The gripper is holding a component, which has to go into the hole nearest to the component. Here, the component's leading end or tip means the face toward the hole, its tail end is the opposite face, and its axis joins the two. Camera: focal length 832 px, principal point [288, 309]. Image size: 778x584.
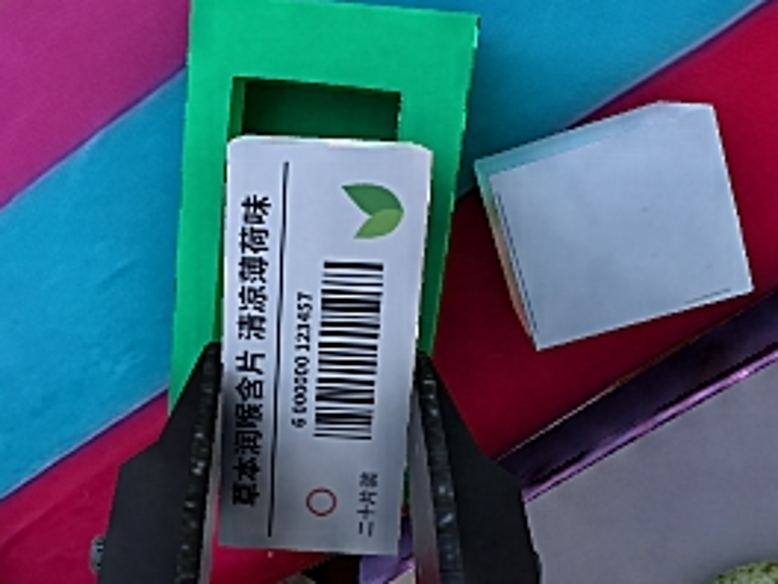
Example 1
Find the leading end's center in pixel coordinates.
[317, 322]

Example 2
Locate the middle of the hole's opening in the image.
[298, 265]

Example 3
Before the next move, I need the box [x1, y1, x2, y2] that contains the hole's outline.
[207, 74, 403, 439]

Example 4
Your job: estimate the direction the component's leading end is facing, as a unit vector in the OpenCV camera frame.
[0.03, -0.24, 0.97]

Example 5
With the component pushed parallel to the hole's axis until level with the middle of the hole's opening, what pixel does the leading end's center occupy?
[321, 311]

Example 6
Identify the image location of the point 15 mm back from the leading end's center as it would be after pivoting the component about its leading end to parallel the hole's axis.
[310, 344]

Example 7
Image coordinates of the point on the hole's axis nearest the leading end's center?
[294, 274]

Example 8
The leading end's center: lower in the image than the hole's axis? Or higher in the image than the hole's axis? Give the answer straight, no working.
lower

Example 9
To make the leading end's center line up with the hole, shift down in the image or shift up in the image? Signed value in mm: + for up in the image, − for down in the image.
+10

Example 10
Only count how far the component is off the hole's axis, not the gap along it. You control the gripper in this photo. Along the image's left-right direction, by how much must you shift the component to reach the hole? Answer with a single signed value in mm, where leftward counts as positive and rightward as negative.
+5 mm

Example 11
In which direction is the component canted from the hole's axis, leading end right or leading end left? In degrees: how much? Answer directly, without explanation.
5° left

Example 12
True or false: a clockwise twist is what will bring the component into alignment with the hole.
True

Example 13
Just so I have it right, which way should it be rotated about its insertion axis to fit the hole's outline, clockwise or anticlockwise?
Clockwise
